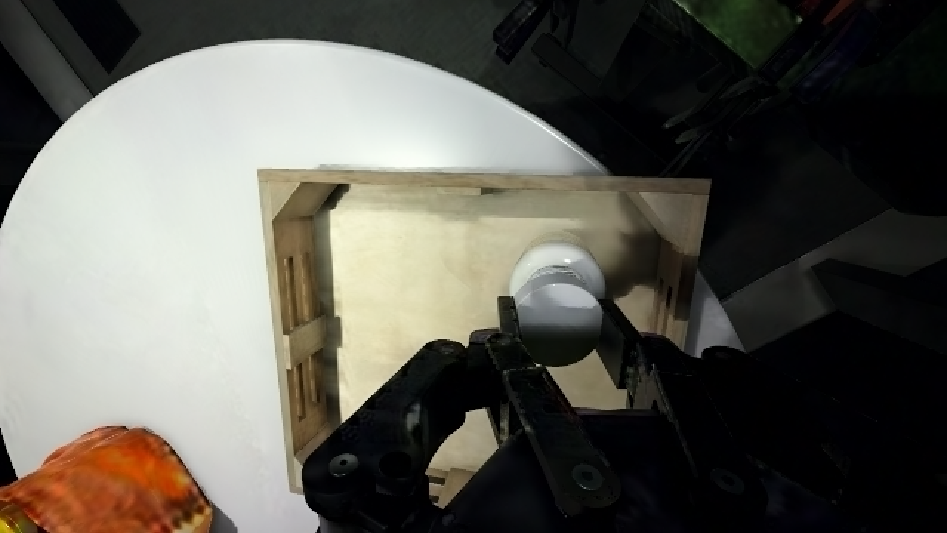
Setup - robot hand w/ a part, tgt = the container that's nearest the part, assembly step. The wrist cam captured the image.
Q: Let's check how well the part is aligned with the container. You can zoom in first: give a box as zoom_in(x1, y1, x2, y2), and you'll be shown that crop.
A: zoom_in(450, 200, 620, 370)
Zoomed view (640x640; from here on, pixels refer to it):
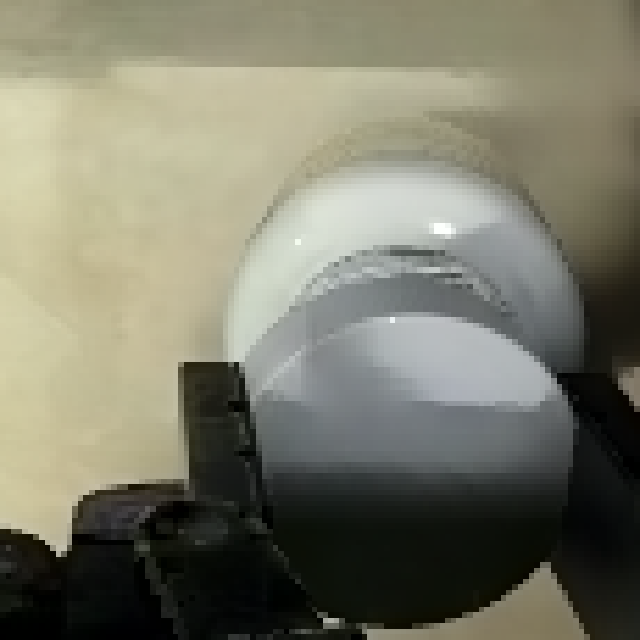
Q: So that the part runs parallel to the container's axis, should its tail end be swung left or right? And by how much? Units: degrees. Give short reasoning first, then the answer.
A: Leading end at x=387, y=434
10 mm back along its center line: x=403, y=473
If it were straight, that would be at x=386, y=464
The difference has a component of 17.1 px right
At about 9.13 px/mm, that's 17.1 / 9.13 = 1.9 mm
Its tail end leans asin(1.9 / 10) = 11° that way, so its leading end points left
So: Left, 11°
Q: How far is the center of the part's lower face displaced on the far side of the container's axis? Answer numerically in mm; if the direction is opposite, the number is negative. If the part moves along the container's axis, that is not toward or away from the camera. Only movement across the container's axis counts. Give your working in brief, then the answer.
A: Leading end at x=387, y=434, container at x=398, y=390
Gap along the axis ≈ 30.7 mm
Pushed straight on, it lands at x=389, y=359
Its miss has a component of 30.7 px to the near side
Scale that way ≈ 6.83 px/mm
Offset = 30.7 / 6.83 = 4.5 mm
So: -4.5
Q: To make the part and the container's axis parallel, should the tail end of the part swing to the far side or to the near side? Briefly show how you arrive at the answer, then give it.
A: Leading end at x=387, y=434
10 mm back along its center line: x=403, y=473
If it were straight, that would be at x=386, y=464
The difference has a component of 9.6 px to the far side
At about 8.41 px/mm, that's 9.6 / 8.41 = 1.1 mm
Its tail end leans asin(1.1 / 10) = 6° that way, so its leading end points to the near side
So: Near side
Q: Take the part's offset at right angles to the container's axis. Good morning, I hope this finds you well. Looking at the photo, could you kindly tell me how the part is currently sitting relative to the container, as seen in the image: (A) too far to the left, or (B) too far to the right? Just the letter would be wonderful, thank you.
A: A
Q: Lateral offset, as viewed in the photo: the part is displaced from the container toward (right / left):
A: Left
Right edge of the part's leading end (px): x=557, y=427
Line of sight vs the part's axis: 28°
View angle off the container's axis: 18°
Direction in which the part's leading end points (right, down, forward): [0.02, -0.32, 0.95]
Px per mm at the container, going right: 7.3
